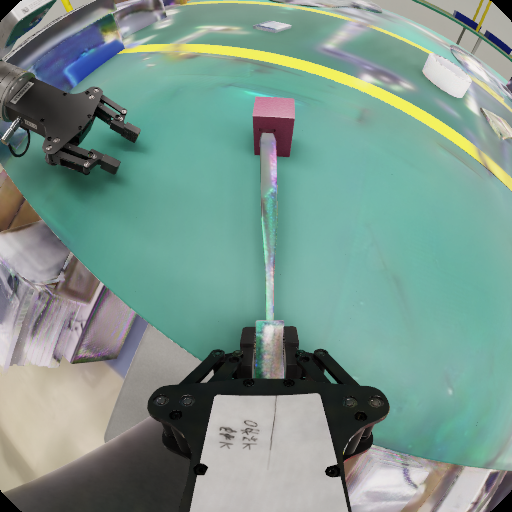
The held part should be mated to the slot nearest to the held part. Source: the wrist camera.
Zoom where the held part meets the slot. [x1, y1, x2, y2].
[210, 90, 310, 190]
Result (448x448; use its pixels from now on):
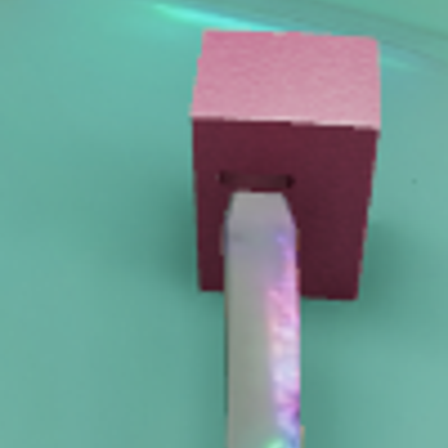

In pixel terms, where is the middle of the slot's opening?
(255, 180)

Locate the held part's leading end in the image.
(258, 195)

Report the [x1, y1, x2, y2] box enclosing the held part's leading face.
[229, 190, 287, 200]

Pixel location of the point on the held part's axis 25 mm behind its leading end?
(261, 300)

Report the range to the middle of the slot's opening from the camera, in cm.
20.9 cm

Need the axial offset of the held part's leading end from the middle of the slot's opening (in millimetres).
6.7

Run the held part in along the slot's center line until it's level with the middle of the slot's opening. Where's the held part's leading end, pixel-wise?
(260, 172)

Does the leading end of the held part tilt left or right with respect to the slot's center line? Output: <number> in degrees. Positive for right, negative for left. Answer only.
-5

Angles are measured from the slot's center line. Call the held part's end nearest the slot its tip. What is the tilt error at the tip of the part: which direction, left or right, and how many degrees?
Left, 5°

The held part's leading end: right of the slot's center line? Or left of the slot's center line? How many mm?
0.9 mm right

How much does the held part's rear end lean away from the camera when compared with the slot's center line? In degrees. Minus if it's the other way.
4
